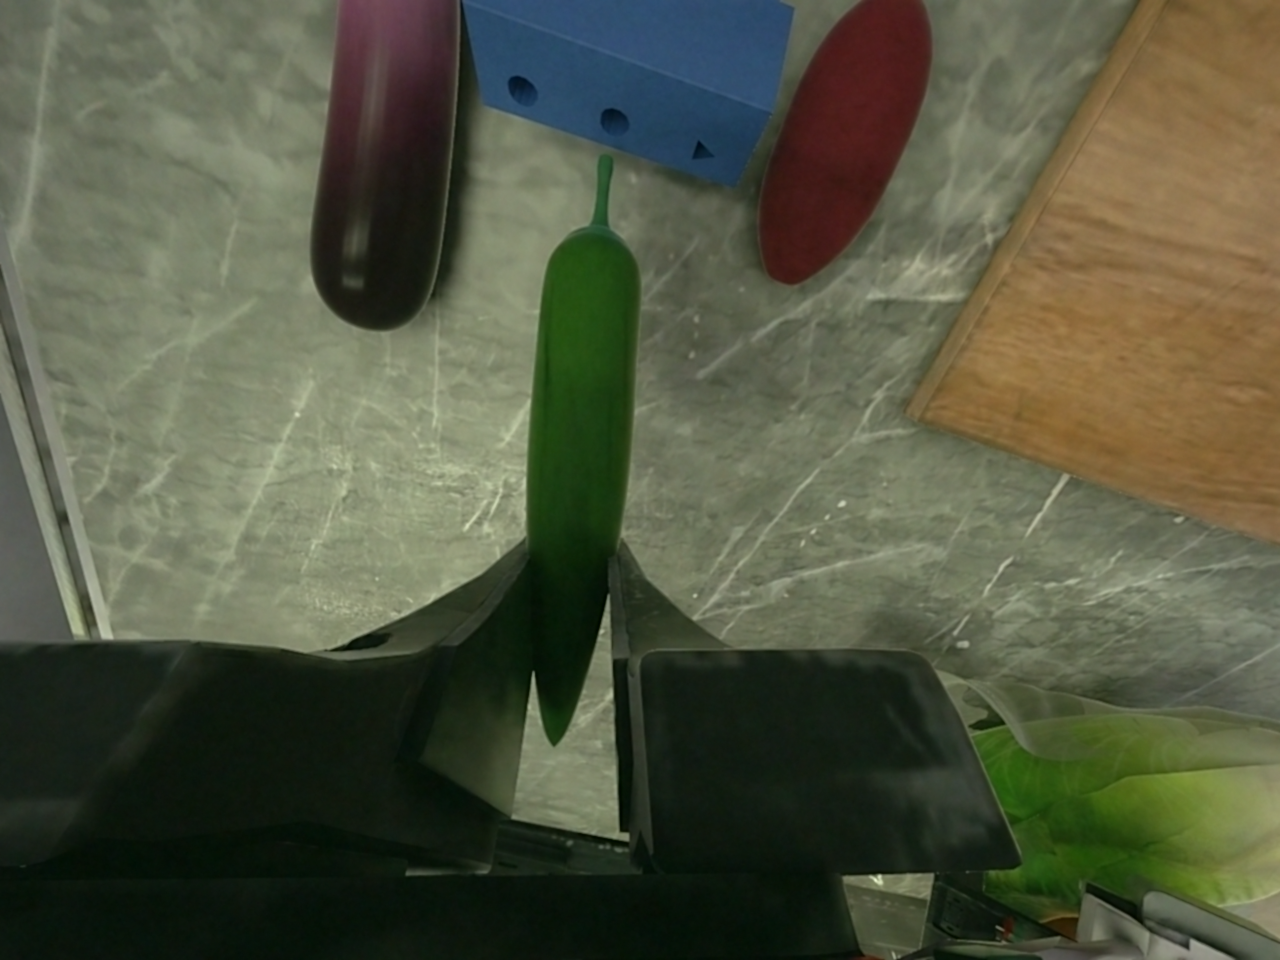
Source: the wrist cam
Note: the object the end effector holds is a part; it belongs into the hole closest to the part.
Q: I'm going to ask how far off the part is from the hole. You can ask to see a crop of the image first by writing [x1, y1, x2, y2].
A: [530, 70, 730, 270]
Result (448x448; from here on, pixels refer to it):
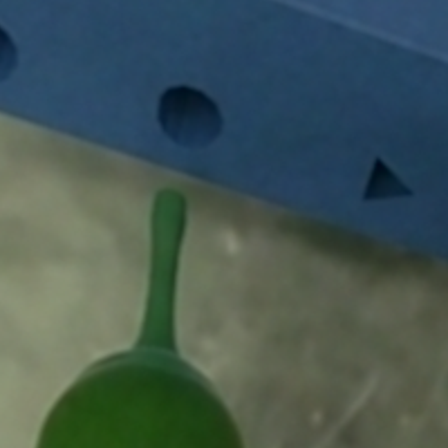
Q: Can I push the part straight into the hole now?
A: Not yet. Tilt the part's back end 8.8° left, pivoting on its leading end. Shift the part 3.7 mm toward the camera. Then push it straight in.
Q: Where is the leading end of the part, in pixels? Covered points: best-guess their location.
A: [170, 200]
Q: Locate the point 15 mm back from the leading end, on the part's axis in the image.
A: [161, 308]
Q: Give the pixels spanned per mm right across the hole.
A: 8.2
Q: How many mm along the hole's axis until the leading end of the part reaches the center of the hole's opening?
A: 8.6 mm
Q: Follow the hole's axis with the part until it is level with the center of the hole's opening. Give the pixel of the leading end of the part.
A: [185, 142]
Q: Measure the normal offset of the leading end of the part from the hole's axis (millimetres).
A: 3.7
